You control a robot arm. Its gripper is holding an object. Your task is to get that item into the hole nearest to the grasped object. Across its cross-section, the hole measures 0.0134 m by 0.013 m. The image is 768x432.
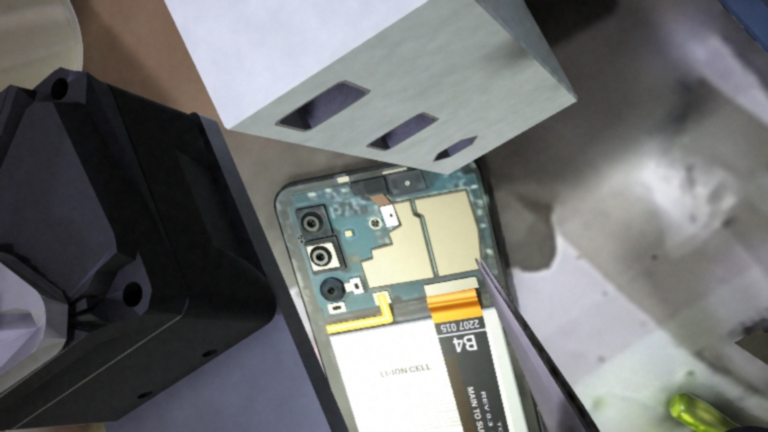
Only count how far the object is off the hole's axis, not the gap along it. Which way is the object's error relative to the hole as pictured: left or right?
Right
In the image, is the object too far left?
No
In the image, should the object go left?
Yes
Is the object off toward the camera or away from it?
away
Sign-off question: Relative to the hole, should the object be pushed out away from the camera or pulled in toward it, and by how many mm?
In toward the camera, 7 mm
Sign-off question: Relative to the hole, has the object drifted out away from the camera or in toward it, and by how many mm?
Out away from the camera, 7 mm
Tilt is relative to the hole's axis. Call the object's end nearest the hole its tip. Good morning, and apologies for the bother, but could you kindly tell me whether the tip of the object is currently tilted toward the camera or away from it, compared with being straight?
Away
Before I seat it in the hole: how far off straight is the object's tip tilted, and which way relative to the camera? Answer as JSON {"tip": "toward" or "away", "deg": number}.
{"tip": "away", "deg": 2}
